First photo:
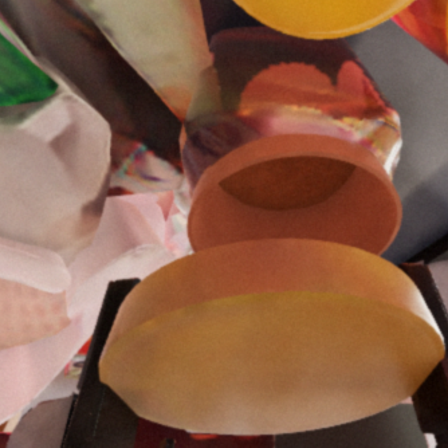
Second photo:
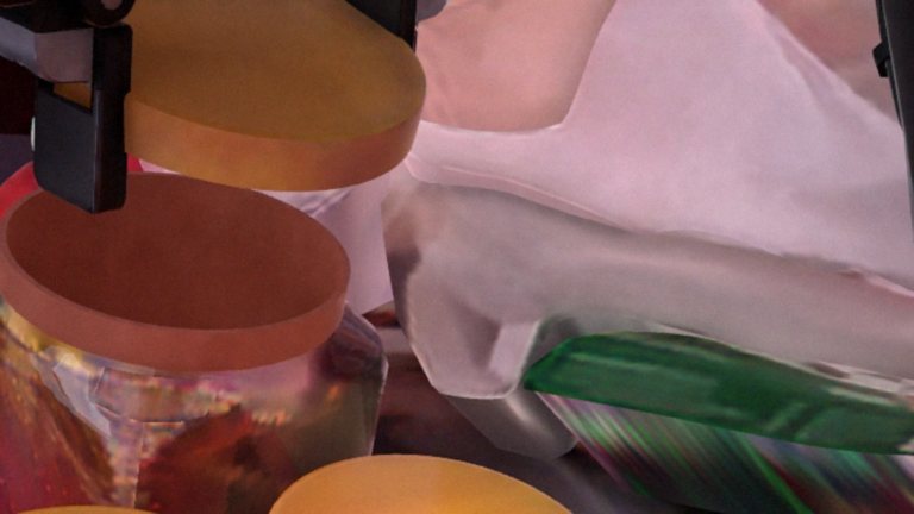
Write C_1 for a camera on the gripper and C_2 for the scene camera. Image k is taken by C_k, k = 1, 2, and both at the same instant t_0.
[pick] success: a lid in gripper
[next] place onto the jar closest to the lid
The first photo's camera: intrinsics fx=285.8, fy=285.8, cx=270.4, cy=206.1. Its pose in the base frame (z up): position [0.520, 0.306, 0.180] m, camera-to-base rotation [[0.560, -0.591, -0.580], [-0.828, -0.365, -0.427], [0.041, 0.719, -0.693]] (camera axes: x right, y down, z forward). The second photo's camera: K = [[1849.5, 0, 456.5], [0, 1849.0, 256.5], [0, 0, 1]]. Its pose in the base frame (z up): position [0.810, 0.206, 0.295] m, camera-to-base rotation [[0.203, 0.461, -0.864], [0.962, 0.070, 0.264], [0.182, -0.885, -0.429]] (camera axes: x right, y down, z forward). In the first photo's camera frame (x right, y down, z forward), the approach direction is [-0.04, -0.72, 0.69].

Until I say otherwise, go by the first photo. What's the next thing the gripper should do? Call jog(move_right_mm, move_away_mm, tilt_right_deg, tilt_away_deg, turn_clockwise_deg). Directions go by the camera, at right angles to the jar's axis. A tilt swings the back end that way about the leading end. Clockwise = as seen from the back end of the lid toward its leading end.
jog(9.1, 0.3, -1, 7, 0)
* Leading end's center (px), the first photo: (272, 341)
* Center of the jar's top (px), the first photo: (293, 238)
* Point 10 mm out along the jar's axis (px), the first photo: (296, 262)
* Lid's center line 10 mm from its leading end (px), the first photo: (275, 382)
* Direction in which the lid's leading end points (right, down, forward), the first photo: [-0.05, -0.63, 0.78]
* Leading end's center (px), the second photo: (230, 88)
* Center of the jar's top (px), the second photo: (177, 246)
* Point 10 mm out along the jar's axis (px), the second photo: (183, 203)
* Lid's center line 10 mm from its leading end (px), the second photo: (240, 45)
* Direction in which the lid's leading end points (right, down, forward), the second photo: [-0.26, 0.82, 0.51]
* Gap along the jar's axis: 34.6 mm
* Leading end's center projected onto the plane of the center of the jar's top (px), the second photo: (209, 237)
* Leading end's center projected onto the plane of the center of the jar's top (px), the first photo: (268, 239)
